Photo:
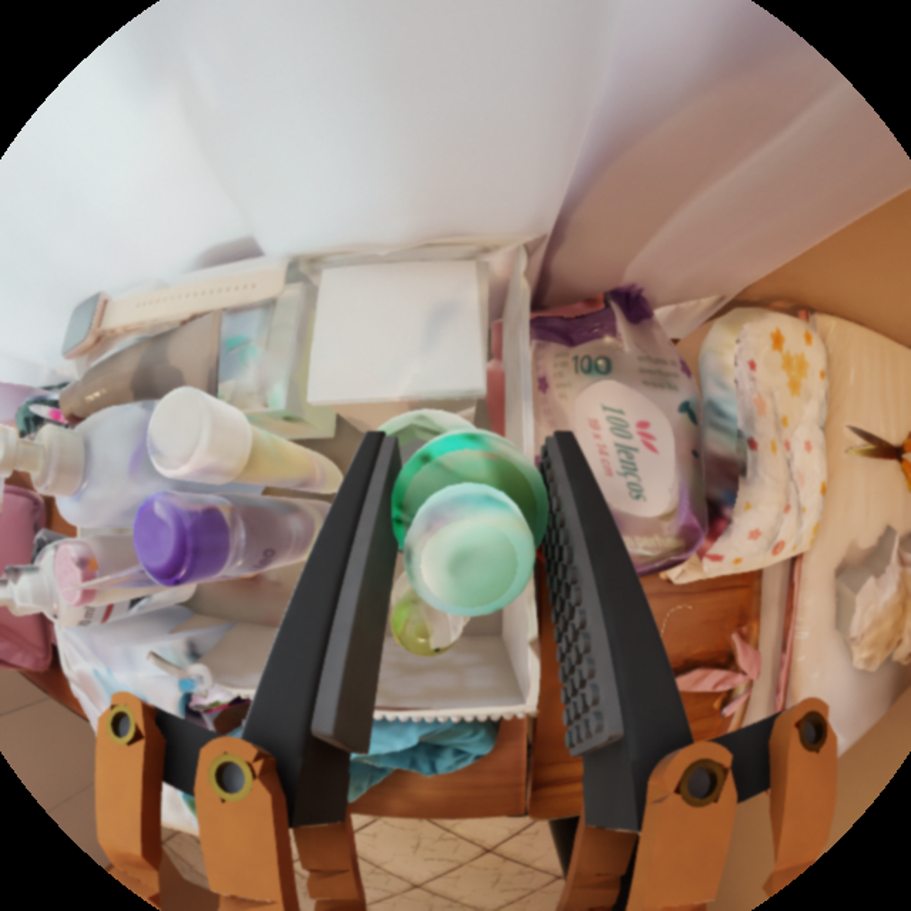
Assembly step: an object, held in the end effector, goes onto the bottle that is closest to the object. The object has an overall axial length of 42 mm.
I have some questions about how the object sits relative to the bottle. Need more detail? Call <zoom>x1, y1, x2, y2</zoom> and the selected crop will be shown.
<zoom>270, 340, 640, 710</zoom>
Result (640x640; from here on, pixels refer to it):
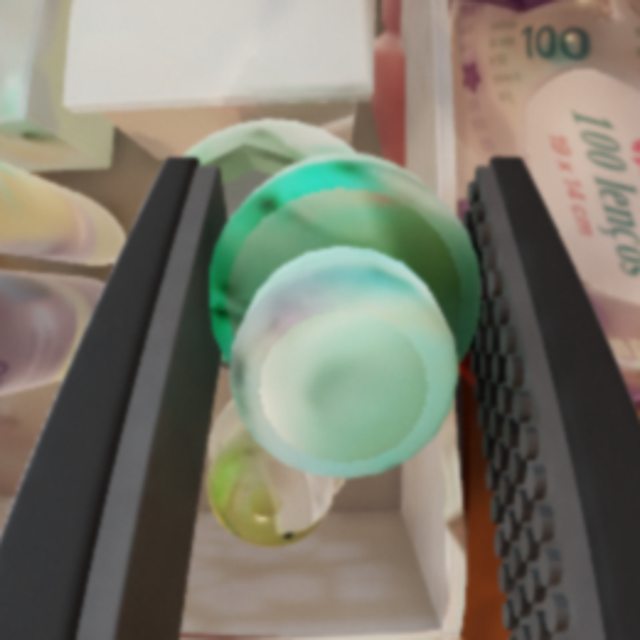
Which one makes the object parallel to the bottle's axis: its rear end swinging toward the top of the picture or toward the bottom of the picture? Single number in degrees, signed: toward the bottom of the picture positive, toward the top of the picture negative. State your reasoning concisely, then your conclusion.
Leading end at (344,269)
30 mm back along its center line: (344,340)
If it were straight, that would be at (352,259)
The difference has a component of 81.4 px toward the bottom of the picture
At about 10.19 px/mm, that's 81.4 / 10.19 = 8.0 mm
Its rear end leans asin(8.0 / 30) = 15° that way, so its leading end points toward the top of the picture
=> -15
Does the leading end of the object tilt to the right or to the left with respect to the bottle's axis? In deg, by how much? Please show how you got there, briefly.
Leading end at (344,269)
30 mm back along its center line: (344,340)
If it were straight, that would be at (352,259)
The difference has a component of 7.9 px to the left
At about 10.23 px/mm, that's 7.9 / 10.23 = 0.8 mm
Its rear end leans asin(0.8 / 30) = 2° that way, so its leading end points to the right
=> 2 degrees right
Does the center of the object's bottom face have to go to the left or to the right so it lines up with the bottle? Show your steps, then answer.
Leading end at (344,269), bottle at (250,232)
Gap along the axis ≈ 5.7 mm
Pushed straight on, it lands at (343,270)
Its miss has a component of 93.1 px to the right
Scale that way ≈ 6.54 px/mm
Offset = 93.1 / 6.54 = 14.2 mm
=> Left
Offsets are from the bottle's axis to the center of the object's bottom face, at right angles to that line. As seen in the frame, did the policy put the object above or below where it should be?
Below
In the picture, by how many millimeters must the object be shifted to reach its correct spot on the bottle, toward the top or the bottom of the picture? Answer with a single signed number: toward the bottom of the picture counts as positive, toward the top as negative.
-5.8 mm
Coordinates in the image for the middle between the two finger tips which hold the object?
(344,225)
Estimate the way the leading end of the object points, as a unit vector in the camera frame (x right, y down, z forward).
[0.04, -0.13, 0.99]
